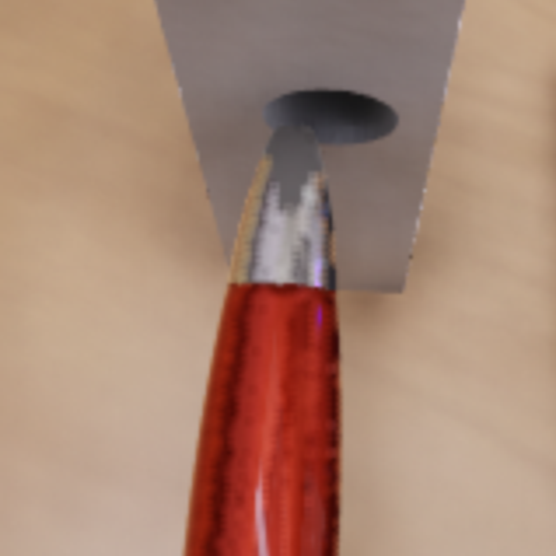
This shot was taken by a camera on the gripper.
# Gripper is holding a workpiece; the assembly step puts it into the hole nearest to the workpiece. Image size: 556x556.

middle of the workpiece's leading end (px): [294, 128]
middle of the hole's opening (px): [330, 118]
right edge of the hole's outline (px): [399, 123]
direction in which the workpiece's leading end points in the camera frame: [0.07, -0.95, 0.30]
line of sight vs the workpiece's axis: 74°
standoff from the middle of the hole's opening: 3 mm
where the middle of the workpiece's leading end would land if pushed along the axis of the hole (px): [296, 102]
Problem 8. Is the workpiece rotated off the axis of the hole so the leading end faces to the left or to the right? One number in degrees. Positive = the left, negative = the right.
-1
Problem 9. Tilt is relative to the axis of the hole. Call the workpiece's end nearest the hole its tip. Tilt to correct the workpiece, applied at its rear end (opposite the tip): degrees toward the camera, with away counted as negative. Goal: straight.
7°
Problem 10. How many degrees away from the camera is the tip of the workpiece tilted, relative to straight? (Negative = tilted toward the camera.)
-7°
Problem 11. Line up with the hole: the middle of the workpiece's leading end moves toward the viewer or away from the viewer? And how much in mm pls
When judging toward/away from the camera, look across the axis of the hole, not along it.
away, 3 mm
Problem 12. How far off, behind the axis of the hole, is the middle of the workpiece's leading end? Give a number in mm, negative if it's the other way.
-3
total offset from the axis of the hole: 5 mm
